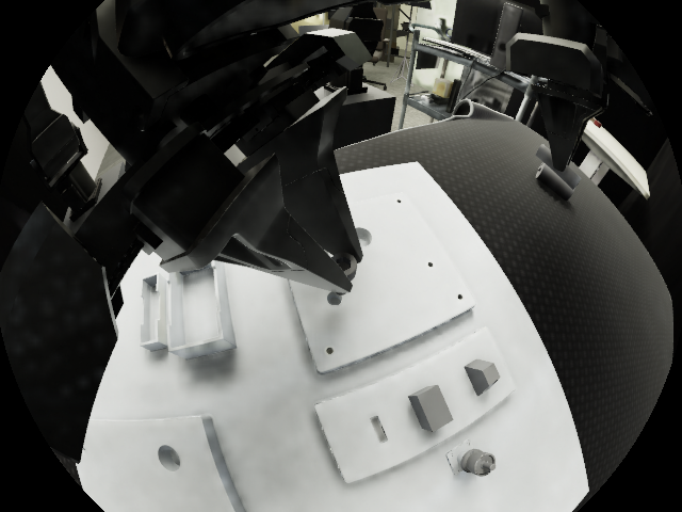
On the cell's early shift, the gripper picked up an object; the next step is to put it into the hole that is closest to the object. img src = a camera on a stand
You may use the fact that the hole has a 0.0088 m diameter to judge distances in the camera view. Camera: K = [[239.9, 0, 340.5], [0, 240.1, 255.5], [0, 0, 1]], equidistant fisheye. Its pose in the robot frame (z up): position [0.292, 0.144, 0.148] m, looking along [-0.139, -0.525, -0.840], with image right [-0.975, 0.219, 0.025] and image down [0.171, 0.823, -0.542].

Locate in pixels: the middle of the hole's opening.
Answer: [334, 298]
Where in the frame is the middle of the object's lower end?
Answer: [341, 288]
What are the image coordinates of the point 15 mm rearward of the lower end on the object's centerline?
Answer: [342, 276]
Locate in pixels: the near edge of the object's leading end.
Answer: [341, 295]
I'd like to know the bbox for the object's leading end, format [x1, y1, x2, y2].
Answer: [334, 282, 348, 295]
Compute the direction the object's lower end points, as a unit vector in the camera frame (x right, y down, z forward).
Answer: [-0.03, 0.53, 0.85]
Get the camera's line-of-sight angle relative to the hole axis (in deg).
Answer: 23
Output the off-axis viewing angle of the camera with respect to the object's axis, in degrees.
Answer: 24
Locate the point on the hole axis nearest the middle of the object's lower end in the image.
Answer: [334, 290]
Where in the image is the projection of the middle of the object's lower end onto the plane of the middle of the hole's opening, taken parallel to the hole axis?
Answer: [340, 296]
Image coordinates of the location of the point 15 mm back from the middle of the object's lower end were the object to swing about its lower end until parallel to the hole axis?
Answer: [342, 276]
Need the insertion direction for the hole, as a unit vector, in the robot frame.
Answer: [0.00, 0.00, -1.00]
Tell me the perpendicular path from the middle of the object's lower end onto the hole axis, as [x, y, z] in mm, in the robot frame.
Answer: [4.0, 0.4, 0.0]
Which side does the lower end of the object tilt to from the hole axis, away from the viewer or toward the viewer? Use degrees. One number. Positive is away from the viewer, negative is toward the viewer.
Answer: 1
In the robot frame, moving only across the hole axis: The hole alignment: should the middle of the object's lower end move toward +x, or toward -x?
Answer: +x
